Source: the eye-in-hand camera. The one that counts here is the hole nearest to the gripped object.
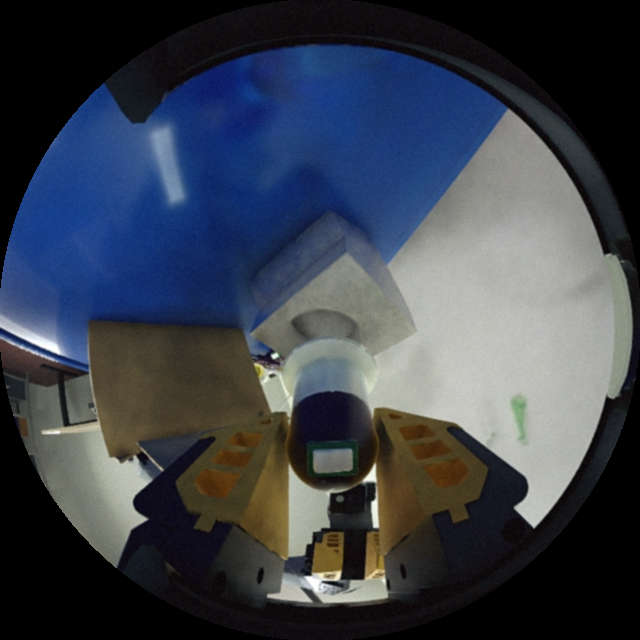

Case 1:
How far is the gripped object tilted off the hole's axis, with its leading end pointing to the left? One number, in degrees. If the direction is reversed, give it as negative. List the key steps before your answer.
Leading end at [329, 376]
50 mm back along its center line: [332, 464]
If it were straight, that would be at [325, 475]
The difference has a component of 5.2 px to the right
At about 2.67 px/mm, that's 5.2 / 2.67 = 1.9 mm
Its back end leans asin(1.9 / 50) = 2° that way, so its leading end points to the left
So: 2
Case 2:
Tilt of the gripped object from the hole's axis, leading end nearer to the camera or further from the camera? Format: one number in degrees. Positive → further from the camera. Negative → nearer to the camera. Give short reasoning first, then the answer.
If it were straight, the gripped object would be seen about 56° from end-on
It's seen about 40° from end-on
Its back end leans 56 - 40 = 16° nearer to the camera, so its leading end points further from the camera
So: 16
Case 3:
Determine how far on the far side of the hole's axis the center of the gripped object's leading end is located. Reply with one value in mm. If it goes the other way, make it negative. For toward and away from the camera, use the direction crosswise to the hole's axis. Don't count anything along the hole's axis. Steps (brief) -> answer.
Leading end at [329, 376], hole at [323, 339]
Gap along the axis ≈ 33.5 mm
Pushed straight in, it lands at [331, 330]
Its miss has a component of 9.0 px nearer to the camera
Scale that way ≈ 1.12 px/mm
Offset = 9.0 / 1.12 = 8.0 mm
So: -8.0
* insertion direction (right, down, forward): [0.06, -0.66, 0.75]
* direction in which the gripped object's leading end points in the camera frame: [0.01, -0.43, 0.90]
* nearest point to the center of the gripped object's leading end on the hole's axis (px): [320, 384]
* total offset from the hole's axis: 9.4 mm
